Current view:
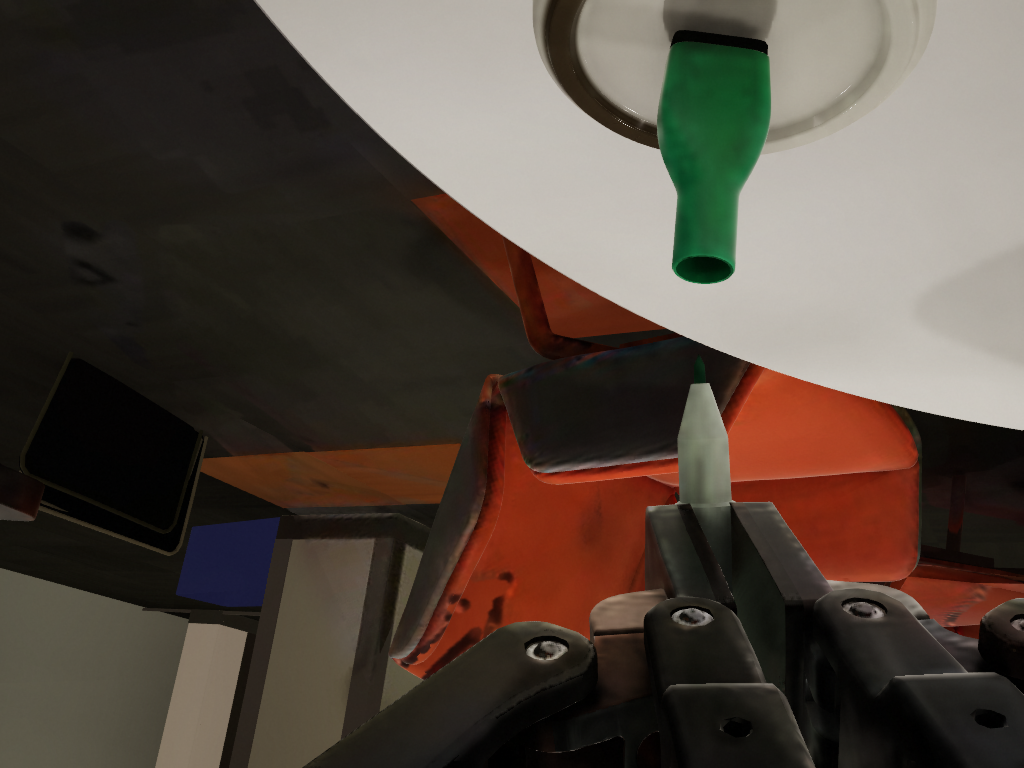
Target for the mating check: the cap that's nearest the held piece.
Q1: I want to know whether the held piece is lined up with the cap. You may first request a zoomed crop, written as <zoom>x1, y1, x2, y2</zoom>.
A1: <zoom>520, 120, 880, 480</zoom>
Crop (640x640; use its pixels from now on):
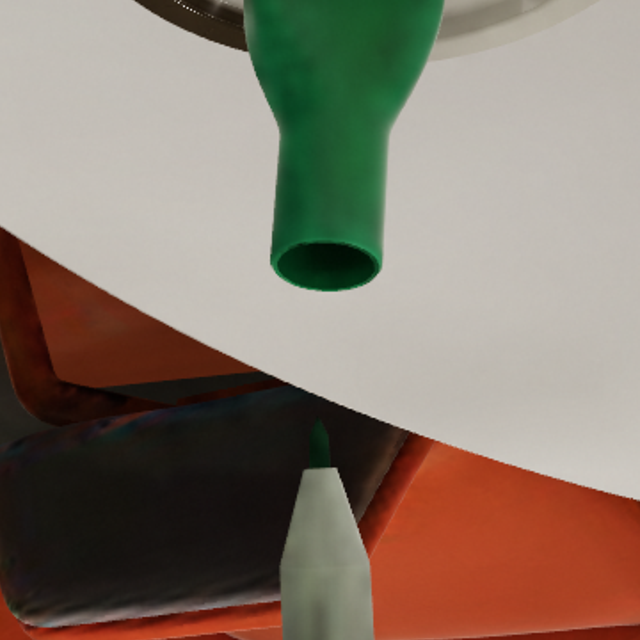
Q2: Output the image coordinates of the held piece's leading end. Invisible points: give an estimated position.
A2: [317, 414]
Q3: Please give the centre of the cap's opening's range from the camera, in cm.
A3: 18.0 cm
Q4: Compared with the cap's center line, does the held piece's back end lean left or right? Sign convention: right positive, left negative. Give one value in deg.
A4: 6
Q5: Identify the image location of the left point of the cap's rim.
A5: [276, 264]
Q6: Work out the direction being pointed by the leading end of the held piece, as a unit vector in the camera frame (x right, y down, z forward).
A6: [-0.05, -1.00, 0.00]
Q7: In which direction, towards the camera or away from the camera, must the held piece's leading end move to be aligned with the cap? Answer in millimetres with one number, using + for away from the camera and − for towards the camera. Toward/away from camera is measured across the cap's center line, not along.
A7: 0.5
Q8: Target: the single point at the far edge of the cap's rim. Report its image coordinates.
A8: [324, 289]
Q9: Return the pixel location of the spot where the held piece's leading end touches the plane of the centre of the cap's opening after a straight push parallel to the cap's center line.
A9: [327, 264]
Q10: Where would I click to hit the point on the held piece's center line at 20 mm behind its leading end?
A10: [327, 628]
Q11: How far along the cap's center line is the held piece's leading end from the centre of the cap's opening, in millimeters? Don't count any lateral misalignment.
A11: 16.0 mm
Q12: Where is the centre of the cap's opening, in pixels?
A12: [325, 266]
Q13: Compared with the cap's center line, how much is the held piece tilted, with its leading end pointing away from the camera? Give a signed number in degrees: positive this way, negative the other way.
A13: -23
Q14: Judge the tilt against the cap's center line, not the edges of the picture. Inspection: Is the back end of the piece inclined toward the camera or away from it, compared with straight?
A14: The back end is inclined 23° away from the camera.
